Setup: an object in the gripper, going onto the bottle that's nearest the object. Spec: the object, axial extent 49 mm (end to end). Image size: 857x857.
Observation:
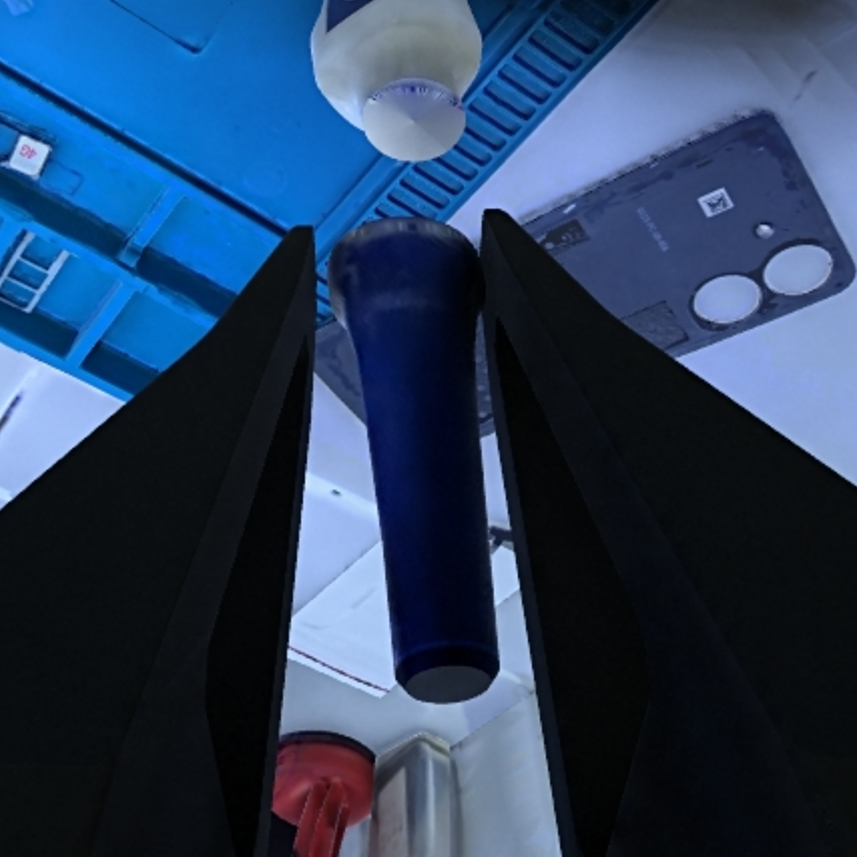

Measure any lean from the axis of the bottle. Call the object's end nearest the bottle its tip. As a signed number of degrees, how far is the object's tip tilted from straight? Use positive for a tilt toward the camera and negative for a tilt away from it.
+6°

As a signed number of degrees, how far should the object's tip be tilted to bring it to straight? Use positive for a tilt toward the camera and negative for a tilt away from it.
-6°

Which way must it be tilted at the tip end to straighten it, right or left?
right

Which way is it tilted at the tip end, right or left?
left

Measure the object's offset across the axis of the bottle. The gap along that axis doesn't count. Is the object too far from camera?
Yes

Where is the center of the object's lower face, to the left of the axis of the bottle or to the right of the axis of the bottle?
left

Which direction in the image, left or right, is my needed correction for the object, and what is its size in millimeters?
Right, 2.8 mm
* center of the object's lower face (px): (403, 266)
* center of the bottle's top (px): (412, 121)
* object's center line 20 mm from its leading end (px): (418, 392)
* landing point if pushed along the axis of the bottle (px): (399, 172)
